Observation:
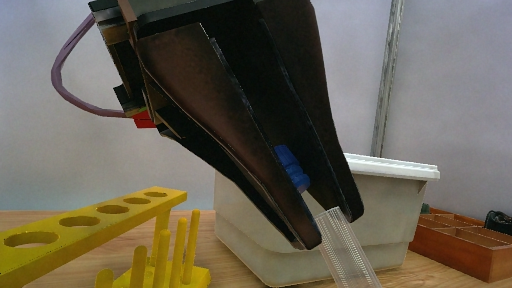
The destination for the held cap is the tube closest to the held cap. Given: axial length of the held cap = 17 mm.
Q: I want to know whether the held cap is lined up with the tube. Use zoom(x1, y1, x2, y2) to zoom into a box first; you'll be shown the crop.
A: zoom(260, 150, 360, 250)
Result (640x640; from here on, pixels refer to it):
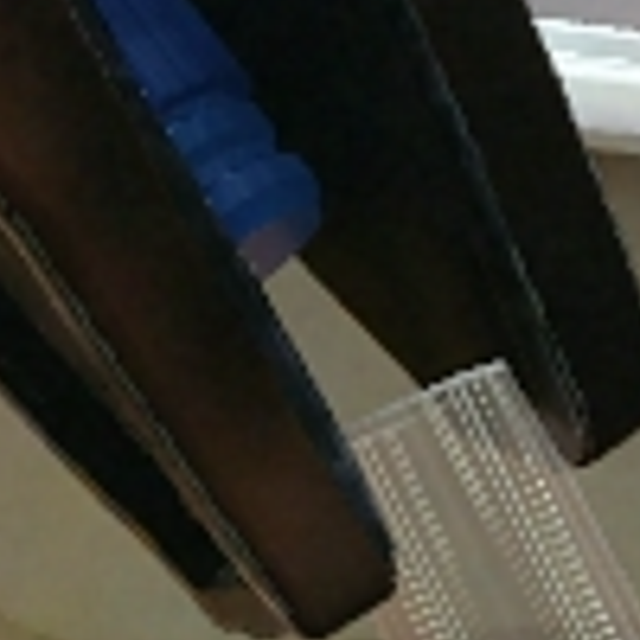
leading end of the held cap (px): (254, 261)
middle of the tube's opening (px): (404, 410)
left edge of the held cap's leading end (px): (175, 320)
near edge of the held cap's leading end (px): (239, 237)
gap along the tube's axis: 10.6 mm
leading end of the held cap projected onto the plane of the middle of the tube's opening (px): (342, 443)

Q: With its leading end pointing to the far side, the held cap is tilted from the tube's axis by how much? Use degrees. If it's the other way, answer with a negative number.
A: -5

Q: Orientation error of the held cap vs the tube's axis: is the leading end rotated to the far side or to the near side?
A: near side

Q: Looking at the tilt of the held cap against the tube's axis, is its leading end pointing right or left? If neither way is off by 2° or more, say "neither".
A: right

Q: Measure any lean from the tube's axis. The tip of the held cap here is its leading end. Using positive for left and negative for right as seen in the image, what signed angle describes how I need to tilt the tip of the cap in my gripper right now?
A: 12°

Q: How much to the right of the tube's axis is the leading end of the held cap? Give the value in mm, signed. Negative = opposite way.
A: -3.6

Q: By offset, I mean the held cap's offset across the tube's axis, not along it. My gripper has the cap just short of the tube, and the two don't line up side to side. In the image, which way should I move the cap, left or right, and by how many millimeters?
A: Right, 3.6 mm

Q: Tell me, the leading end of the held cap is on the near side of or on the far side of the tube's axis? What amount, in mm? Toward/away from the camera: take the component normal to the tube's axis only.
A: Unclear from this view: probably between 6.0 mm to the near side and 10.0 mm to the far side. I'd look again from closer, or from another side.
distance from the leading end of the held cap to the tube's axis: 4.2 mm
